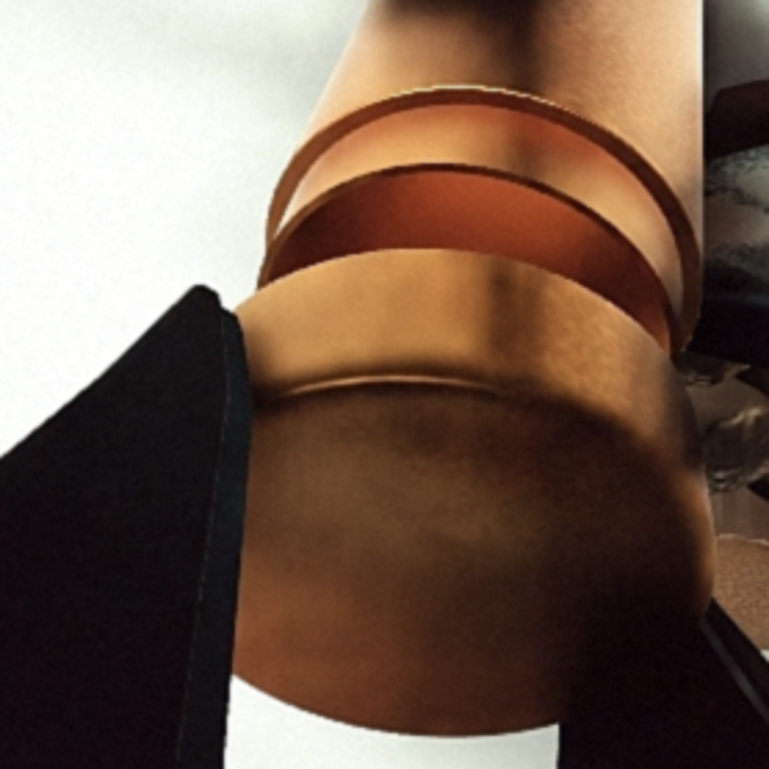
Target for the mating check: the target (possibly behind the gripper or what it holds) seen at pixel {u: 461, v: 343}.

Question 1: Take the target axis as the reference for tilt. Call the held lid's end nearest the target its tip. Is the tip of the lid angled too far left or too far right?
Too far left
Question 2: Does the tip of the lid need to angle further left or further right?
Further right
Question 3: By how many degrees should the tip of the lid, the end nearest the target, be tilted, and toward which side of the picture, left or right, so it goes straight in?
7° to the right
